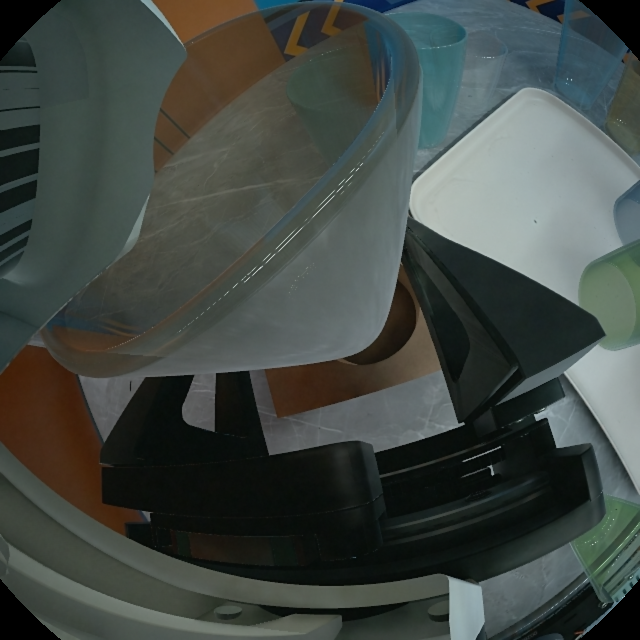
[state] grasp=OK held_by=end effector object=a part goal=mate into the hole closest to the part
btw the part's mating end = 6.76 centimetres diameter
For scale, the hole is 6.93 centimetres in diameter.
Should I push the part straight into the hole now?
No. Shift the part 13.2 mm right and 0.6 mm up in the image. Then push it straight in.
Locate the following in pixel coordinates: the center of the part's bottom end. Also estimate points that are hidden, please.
(337, 306)
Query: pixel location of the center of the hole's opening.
(360, 305)
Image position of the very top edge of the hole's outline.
(357, 250)
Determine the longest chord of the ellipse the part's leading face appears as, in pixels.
101
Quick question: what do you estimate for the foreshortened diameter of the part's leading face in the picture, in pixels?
95
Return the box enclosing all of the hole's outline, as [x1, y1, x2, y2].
[303, 250, 419, 364]
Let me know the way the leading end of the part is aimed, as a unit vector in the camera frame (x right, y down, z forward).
[0.27, 0.19, 0.94]
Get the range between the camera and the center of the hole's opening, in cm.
16.6 cm
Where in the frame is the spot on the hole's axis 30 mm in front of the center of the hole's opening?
(351, 291)
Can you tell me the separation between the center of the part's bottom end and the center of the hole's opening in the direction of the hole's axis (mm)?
2.4
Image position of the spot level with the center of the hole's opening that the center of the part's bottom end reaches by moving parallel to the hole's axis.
(338, 307)
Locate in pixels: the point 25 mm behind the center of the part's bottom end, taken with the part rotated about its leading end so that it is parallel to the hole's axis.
(326, 296)
